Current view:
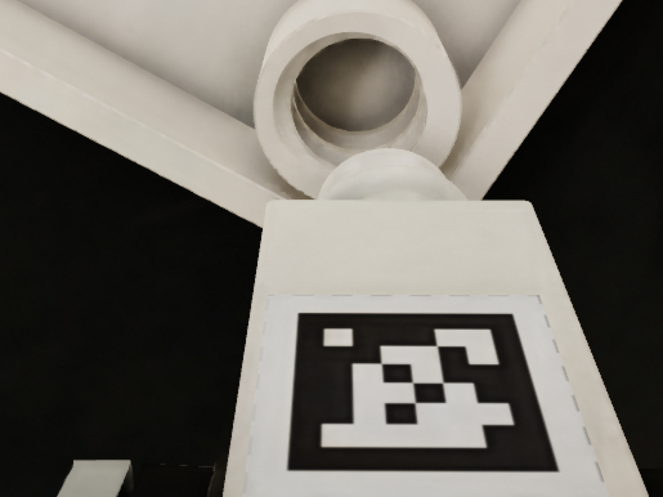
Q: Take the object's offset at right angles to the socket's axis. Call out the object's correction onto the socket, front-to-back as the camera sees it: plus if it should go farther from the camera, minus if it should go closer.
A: -11.4 mm
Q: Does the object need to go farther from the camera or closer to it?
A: Closer to the camera, by 11.4 mm.
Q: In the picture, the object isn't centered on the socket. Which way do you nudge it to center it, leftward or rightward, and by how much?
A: Leftward, 3.3 mm
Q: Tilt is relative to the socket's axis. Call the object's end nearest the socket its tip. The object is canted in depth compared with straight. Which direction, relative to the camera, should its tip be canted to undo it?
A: Away from the camera
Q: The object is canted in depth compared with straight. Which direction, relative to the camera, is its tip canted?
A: Toward the camera
